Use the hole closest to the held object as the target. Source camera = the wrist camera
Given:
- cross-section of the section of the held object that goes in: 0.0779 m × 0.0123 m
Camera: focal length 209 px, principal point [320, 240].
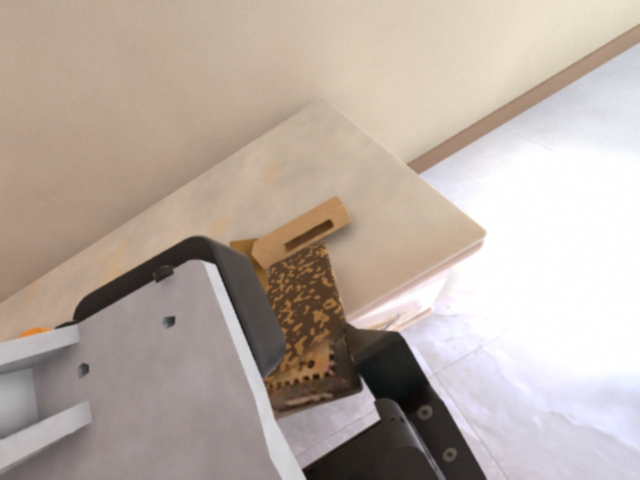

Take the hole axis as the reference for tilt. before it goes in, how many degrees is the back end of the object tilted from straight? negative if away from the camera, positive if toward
-6°
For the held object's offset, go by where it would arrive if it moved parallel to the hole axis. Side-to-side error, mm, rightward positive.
-16.6 mm
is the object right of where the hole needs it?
no
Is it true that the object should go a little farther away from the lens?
No
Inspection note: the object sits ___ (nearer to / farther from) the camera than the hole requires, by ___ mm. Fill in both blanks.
Farther from, 8.7 mm
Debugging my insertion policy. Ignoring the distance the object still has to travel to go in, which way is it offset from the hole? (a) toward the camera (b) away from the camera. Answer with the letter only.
b
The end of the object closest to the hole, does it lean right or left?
It leans right.
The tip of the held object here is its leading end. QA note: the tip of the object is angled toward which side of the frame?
Right
